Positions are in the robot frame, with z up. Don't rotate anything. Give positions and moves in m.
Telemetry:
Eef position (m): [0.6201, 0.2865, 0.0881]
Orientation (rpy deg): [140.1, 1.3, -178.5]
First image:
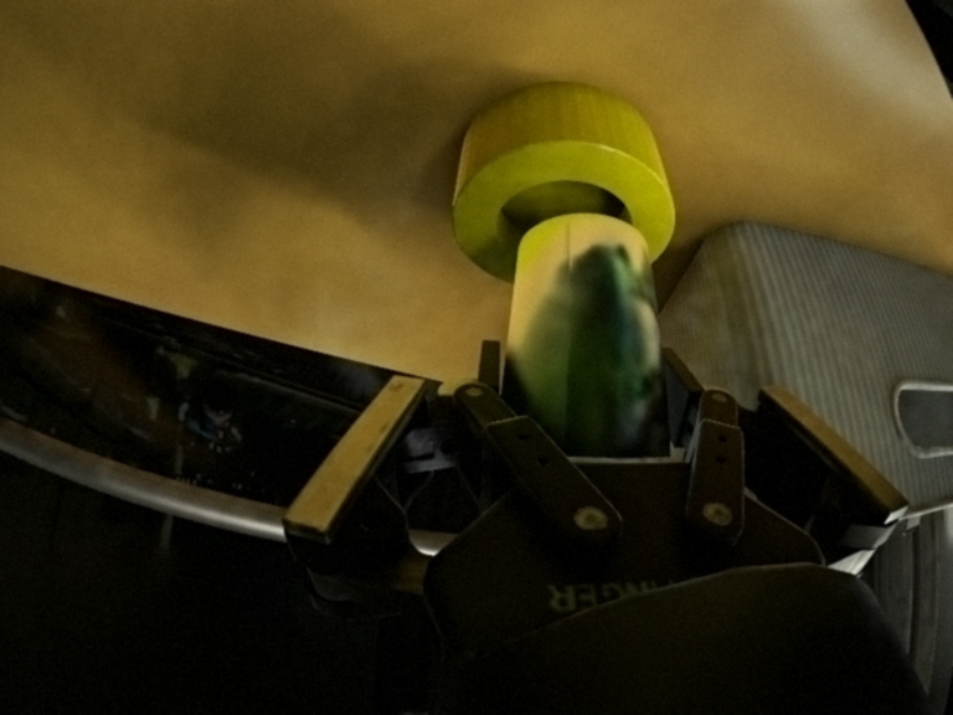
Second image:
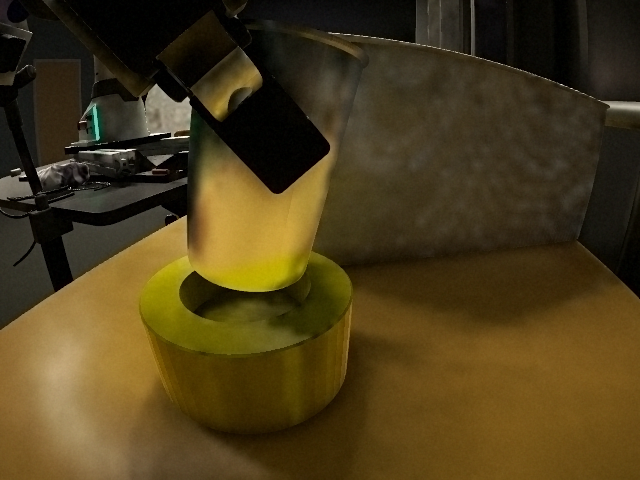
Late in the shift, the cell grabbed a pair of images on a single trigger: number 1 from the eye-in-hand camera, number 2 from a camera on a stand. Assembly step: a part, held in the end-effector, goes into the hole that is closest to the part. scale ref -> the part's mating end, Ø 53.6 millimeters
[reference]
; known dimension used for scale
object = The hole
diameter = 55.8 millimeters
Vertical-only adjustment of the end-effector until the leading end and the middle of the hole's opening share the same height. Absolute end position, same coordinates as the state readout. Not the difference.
[0.6201, 0.2865, 0.0834]
